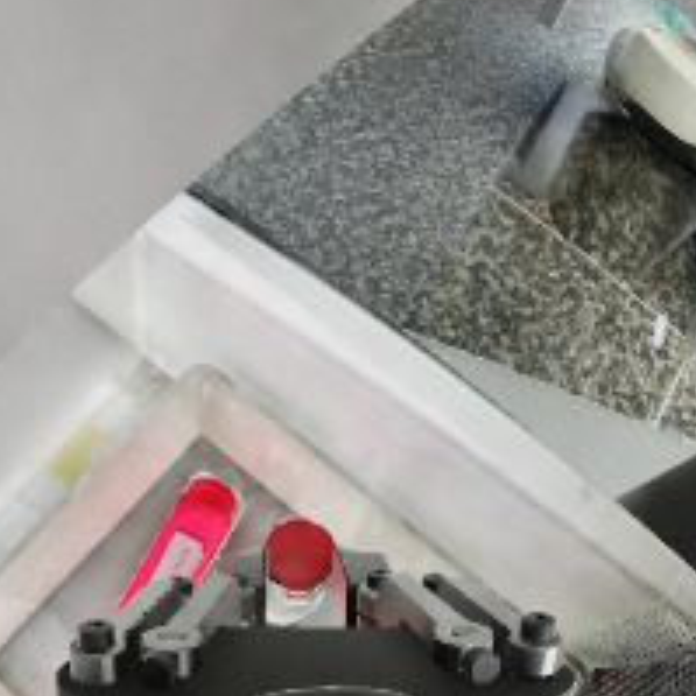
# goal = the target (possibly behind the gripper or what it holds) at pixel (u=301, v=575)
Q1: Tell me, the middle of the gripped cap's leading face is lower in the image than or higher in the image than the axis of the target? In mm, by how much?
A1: Higher, 5.2 mm
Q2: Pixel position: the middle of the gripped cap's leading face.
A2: (297, 558)
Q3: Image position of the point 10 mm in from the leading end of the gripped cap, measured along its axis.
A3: (298, 554)
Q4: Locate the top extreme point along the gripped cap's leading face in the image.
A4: (296, 523)
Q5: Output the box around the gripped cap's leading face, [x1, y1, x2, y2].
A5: [261, 523, 333, 593]
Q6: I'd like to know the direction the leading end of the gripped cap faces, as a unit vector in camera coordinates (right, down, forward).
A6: [0.09, 0.33, 0.94]
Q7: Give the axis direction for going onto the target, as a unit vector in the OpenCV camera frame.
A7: [-0.01, 0.38, 0.92]
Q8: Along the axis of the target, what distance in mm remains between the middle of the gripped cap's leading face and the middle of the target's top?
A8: Can't tell exactly when looking along the axis: probably 0 to 15 mm. A look from the side would help.
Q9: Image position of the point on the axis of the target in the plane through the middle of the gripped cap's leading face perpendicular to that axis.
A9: (302, 574)
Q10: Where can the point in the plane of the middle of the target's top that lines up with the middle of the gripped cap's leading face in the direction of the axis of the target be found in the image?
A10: (296, 559)
